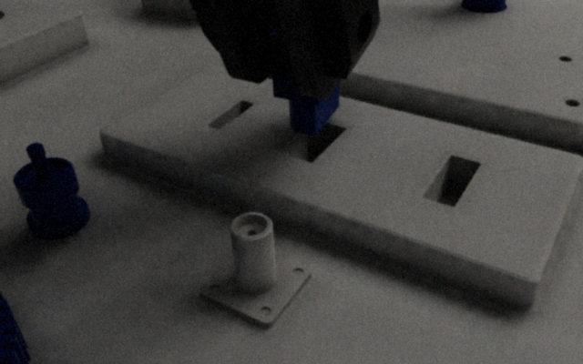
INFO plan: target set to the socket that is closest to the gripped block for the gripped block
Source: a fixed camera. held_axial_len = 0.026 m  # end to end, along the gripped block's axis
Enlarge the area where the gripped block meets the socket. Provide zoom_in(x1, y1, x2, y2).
zoom_in(250, 70, 350, 170)
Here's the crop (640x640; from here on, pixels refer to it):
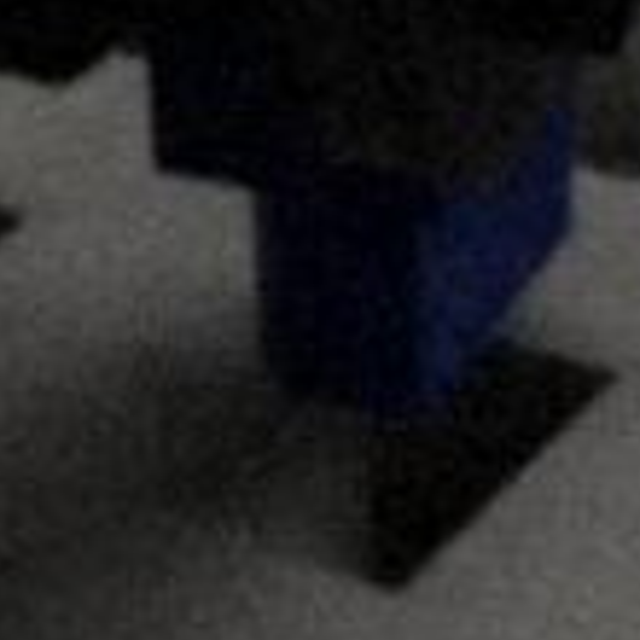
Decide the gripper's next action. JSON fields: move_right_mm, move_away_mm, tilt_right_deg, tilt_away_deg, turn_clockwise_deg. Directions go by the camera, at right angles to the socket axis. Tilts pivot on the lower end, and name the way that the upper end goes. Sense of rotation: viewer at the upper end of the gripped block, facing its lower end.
{"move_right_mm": -0.3, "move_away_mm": -5.4, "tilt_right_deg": 1, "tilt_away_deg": 0, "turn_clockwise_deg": 0}
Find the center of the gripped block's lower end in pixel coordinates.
(410, 306)
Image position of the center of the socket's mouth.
(405, 445)
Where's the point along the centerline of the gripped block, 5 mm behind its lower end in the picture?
(407, 198)
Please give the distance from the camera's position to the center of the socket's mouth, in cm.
15.3 cm
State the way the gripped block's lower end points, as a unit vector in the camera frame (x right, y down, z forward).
[0.05, 0.81, 0.58]
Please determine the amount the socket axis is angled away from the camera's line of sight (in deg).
58.2 degrees
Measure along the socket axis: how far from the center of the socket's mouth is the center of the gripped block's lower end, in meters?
0.003 m
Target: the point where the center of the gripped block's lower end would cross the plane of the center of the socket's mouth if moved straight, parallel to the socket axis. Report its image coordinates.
(411, 377)
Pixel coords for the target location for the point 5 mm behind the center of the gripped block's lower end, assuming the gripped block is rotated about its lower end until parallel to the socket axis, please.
(409, 198)
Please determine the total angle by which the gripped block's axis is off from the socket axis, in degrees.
0.8 degrees
